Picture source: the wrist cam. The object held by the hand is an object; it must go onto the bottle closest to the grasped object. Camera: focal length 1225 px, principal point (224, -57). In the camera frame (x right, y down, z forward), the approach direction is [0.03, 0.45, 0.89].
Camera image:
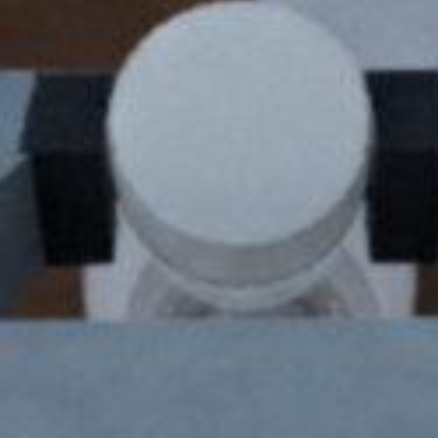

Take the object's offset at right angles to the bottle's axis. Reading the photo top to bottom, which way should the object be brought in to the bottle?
Toward the top
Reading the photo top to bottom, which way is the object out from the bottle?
Toward the bottom
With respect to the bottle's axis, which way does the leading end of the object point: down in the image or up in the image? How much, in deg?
Down, 1 degree
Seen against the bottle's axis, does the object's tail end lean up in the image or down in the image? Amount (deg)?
Up, 1 degree
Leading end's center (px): (240, 165)
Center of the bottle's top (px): (244, 193)
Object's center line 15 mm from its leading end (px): (240, 125)
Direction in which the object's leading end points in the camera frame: [0.01, 0.46, 0.89]
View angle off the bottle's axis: 15 degrees
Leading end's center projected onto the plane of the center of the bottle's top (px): (244, 222)
